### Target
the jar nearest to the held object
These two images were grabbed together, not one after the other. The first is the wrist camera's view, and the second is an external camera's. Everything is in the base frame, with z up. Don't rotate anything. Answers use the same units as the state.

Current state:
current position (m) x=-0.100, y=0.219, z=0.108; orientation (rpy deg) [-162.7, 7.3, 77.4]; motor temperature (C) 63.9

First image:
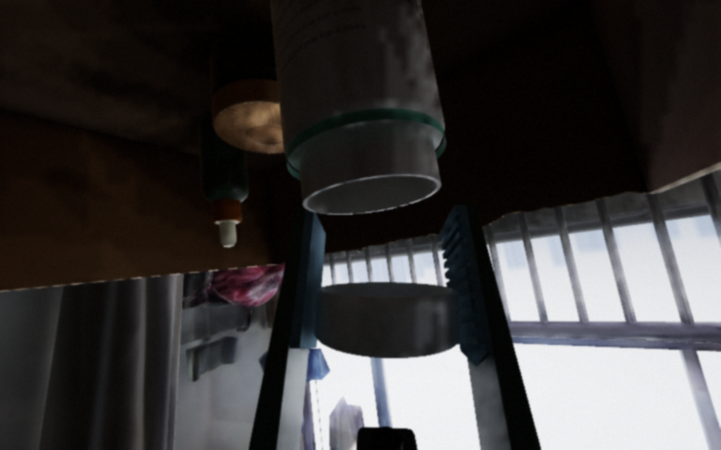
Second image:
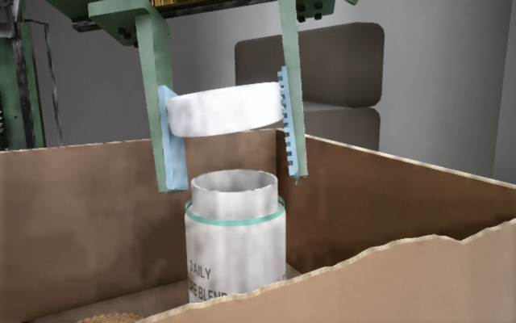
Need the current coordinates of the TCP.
x=-0.100, y=0.219, z=0.108
